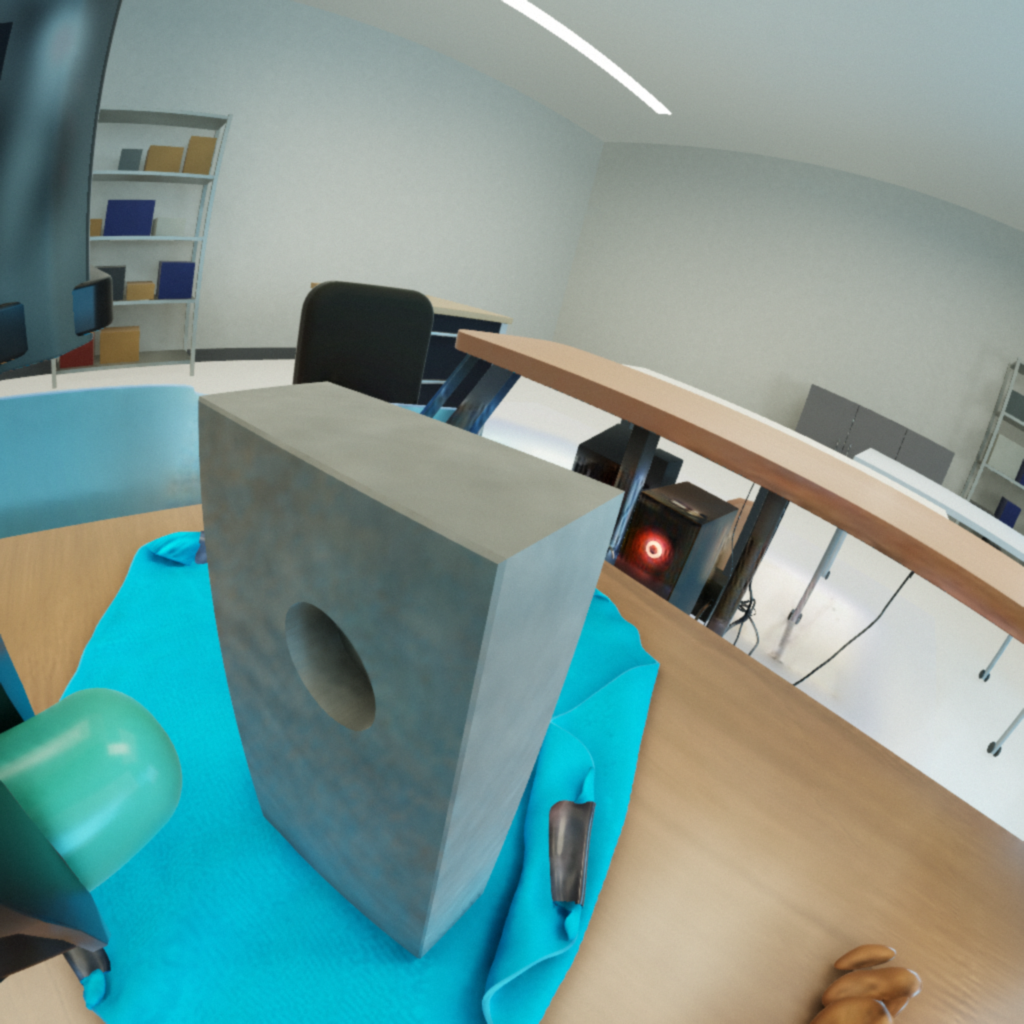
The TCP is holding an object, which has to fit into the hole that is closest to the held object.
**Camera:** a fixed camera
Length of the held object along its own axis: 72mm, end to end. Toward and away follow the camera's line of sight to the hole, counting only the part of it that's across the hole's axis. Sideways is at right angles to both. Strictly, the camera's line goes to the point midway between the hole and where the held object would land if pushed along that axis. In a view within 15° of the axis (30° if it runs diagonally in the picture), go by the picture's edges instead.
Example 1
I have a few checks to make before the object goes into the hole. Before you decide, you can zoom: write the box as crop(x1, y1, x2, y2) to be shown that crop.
crop(0, 530, 490, 1020)
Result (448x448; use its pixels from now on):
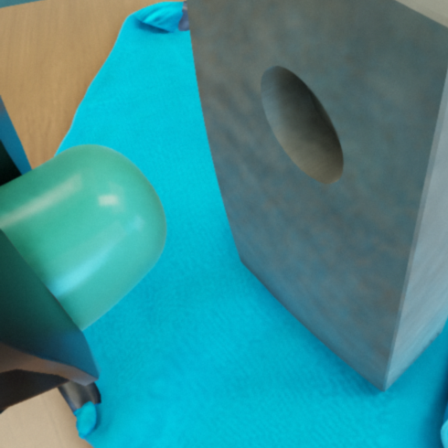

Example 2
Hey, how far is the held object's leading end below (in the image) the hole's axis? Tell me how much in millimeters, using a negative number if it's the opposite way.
-1.5

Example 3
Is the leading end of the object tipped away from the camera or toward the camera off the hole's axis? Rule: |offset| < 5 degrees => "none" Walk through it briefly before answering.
Leading end at [156, 191]
20 mm back along its center line: [53, 239]
If it were straight, that would be at [51, 244]
The difference has a component of 2.4 px away from the camera
At about 0.74 px/mm, that's 2.4 / 0.74 = 3.2 mm
Its rear end leans asin(3.2 / 20) = 9° that way, so its leading end points toward the camera
So: Toward

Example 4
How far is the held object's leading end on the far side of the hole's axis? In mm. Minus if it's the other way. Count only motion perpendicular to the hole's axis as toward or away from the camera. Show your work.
Leading end at [156, 191], hole at [298, 126]
Gap along the axis ≈ 28.3 mm
Pushed straight in, it lands at [290, 121]
Its miss has a component of 4.3 px away from the camera
Scale that way ≈ 2.35 px/mm
Offset = 4.3 / 2.35 = 1.8 mm
So: 1.8
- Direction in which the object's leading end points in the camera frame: [0.66, -0.28, 0.69]
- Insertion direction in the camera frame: [0.55, -0.24, 0.80]
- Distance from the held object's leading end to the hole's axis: 2.4 mm
